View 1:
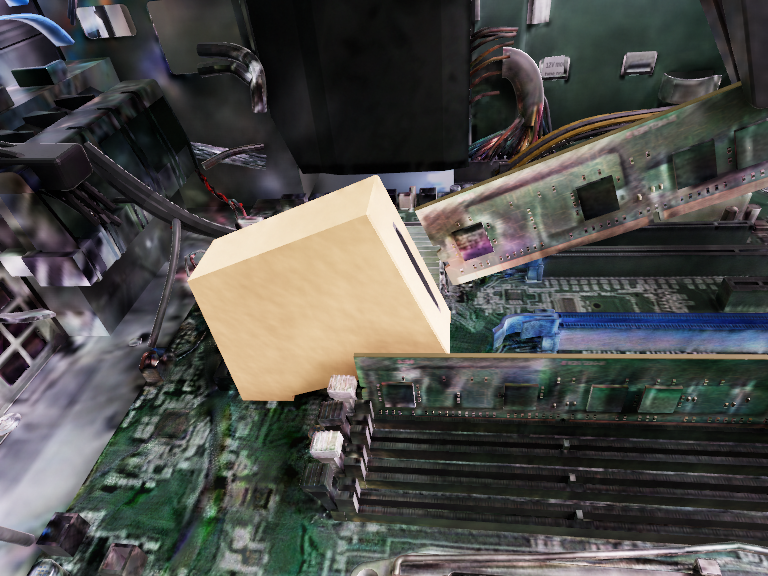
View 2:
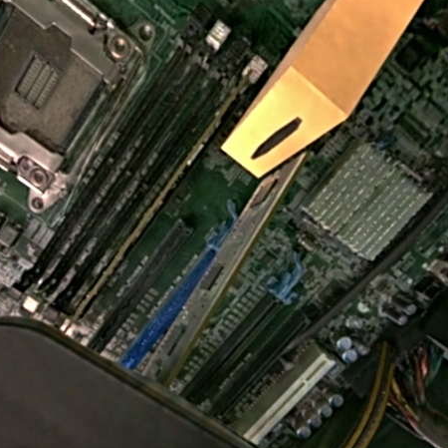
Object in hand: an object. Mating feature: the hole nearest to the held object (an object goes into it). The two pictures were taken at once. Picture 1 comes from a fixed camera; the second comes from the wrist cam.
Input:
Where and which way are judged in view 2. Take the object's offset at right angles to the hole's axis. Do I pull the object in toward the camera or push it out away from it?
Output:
Pull it in toward the camera, 2.3 mm.
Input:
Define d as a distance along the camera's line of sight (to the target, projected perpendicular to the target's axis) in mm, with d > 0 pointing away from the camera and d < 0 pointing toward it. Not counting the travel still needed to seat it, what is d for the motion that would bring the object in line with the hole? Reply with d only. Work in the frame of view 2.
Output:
-2.3
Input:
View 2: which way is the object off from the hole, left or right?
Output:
right
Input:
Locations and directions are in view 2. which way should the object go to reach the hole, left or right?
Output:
left
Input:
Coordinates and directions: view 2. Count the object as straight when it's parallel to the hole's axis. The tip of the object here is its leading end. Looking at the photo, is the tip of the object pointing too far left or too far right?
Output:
It's pointing too far left.
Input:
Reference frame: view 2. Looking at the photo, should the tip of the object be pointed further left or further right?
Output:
It should be pointed further right.
